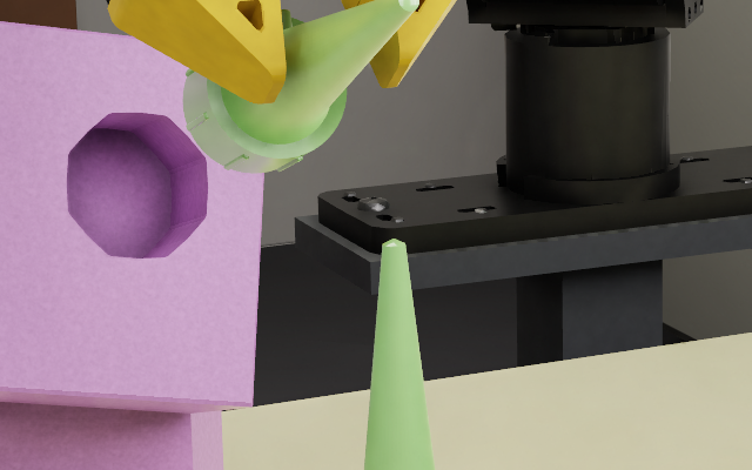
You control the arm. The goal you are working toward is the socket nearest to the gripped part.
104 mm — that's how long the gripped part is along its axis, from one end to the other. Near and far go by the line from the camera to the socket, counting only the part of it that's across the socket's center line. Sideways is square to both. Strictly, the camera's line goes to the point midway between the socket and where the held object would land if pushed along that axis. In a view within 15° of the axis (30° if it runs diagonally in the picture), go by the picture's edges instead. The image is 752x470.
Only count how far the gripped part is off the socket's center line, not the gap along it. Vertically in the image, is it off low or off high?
High
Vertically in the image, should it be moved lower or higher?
Lower
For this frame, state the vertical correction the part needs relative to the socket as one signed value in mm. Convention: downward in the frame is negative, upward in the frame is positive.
-8 mm
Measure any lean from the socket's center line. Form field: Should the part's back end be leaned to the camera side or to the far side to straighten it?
The back end should be leaned 2° to the far side.
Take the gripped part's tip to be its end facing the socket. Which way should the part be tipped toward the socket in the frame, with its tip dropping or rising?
rising
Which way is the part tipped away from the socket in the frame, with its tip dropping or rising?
dropping
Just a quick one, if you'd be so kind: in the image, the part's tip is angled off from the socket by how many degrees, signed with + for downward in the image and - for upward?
+3°
